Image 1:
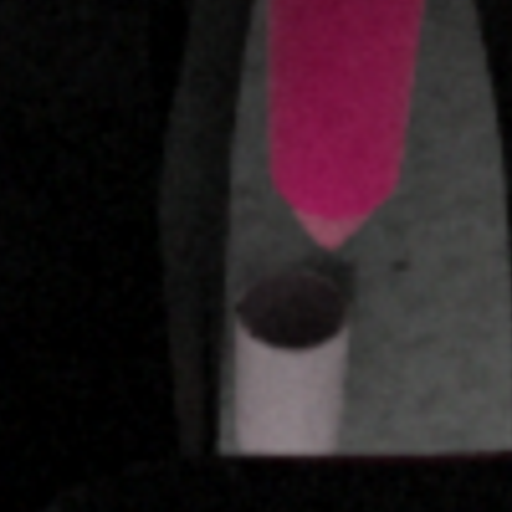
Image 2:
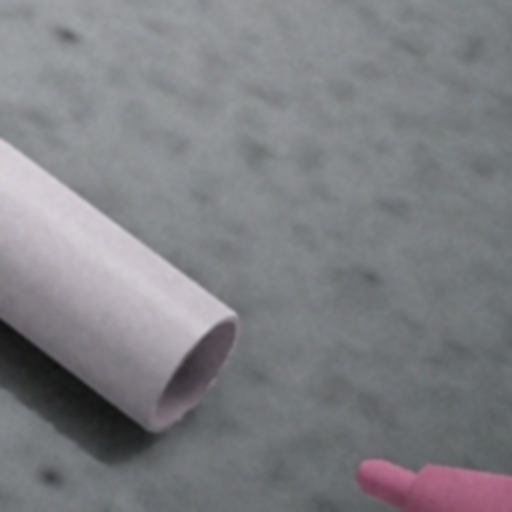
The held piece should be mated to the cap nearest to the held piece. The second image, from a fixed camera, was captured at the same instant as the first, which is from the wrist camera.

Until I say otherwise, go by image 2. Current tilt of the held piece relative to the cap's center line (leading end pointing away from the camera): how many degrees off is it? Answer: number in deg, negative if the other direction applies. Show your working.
If it were straight, the held piece would be seen about 76° from end-on
It's seen about 70° from end-on
Its tail end leans 76 - 70 = 6° towards the camera, so its leading end points away from the camera
Answer: 6
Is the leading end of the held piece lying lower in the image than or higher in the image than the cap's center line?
Higher
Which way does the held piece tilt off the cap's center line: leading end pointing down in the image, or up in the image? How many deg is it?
13° down
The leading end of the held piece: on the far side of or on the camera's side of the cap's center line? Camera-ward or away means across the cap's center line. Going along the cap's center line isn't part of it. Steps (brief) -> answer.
Image 2: leading end at [361, 471], cap at [195, 374]
Image 1: leading end at [329, 240], cap at [293, 309]
Let g be the gap along the axis, d the offset away from image 2's camera, and s the offset downward in image 2
s ≈ -2.4 mm
In image 2 it looks 20.5 mm out along the axis: 0.96 g + 0.28 d = 20.5
In image 1 it looks 4.3 mm across the axis (right is positive): -0.88 d + 0.48 s = 4.3
Solving: g = 23.2 mm, d = -6.2 mm
Answer: Camera's side
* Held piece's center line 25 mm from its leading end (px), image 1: [335, 155]
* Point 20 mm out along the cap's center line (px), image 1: [296, 225]
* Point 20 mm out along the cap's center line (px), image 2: [336, 480]
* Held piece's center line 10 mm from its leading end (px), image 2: [443, 506]
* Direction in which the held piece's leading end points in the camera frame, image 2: [-0.83, -0.32, 0.44]
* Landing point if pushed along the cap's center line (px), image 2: [195, 347]
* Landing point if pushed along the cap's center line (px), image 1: [323, 337]
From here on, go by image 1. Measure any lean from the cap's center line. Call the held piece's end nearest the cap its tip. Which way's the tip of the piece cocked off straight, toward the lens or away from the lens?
Away
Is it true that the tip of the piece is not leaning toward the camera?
Yes
